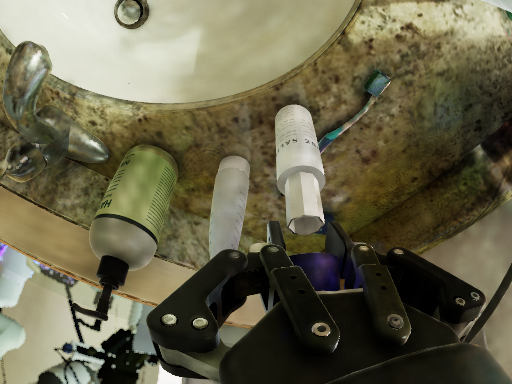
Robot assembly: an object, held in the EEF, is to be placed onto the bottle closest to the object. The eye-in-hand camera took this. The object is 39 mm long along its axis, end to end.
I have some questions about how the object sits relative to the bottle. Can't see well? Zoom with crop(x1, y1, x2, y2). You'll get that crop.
crop(260, 200, 360, 300)
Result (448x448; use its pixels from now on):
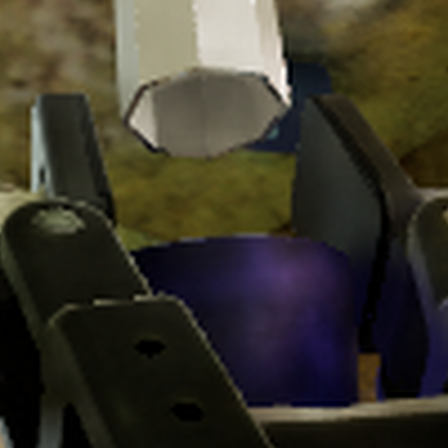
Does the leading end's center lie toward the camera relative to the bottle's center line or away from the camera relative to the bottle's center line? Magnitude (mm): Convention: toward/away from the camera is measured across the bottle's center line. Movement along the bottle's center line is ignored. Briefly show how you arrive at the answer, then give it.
Leading end at (217, 275), bottle at (205, 114)
Gap along the axis ≈ 23.2 mm
Pushed straight on, it lands at (205, 129)
Its miss has a component of 14.3 px away from the camera
Scale that way ≈ 3.88 px/mm
Offset = 14.3 / 3.88 = 3.7 mm
Final answer: 3.7 mm away
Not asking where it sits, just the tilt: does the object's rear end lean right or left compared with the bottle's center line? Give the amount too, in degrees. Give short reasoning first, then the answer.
Leading end at (217, 275)
10 mm back along its center line: (221, 349)
If it were straight, that would be at (222, 345)
The difference has a component of 1.9 px left
At about 7.81 px/mm, that's 1.9 / 7.81 = 0.2 mm
Its rear end leans asin(0.2 / 10) = 1° that way, so its leading end points right
Final answer: 1° left
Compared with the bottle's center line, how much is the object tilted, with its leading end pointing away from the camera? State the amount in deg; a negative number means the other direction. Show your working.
If it were straight, the object would be seen about 64° from end-on
It's seen about 74° from end-on
Its rear end leans 74 - 64 = 10° away from the camera, so its leading end points toward the camera
Final answer: -10
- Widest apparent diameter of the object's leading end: 268 px
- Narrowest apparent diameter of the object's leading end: 73 px
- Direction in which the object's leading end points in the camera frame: [0.02, -0.85, 0.52]
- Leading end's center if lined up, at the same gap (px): (218, 263)
